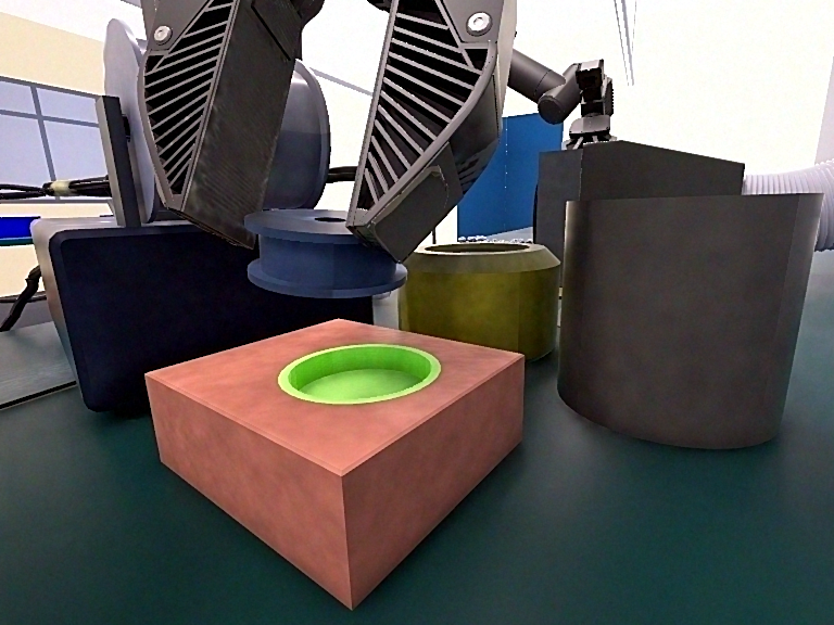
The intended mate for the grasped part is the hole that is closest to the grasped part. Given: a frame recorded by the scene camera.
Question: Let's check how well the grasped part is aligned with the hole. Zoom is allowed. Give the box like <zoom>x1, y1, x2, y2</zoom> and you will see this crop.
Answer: <zoom>120, 130, 490, 500</zoom>
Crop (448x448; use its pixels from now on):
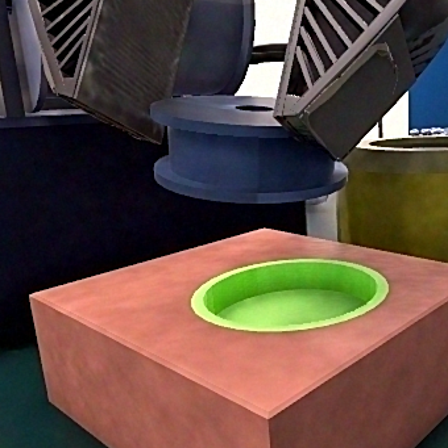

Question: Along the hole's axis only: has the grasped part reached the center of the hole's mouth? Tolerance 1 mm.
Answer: no
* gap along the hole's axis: 0.0311 m

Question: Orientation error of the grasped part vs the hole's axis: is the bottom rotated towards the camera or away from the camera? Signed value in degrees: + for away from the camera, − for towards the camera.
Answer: 7
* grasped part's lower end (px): [254, 174]
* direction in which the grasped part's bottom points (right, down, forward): [-0.07, 0.94, 0.34]
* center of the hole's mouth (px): [292, 288]
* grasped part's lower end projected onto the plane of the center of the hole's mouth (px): [264, 306]

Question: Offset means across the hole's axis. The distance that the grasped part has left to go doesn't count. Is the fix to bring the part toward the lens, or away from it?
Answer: Away from the lens, 10.3 mm.

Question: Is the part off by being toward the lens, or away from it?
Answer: Toward the lens, 10.3 mm.
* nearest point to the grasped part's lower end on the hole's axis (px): [284, 166]

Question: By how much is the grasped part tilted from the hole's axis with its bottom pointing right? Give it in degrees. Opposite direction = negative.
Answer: -5
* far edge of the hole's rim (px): [288, 262]
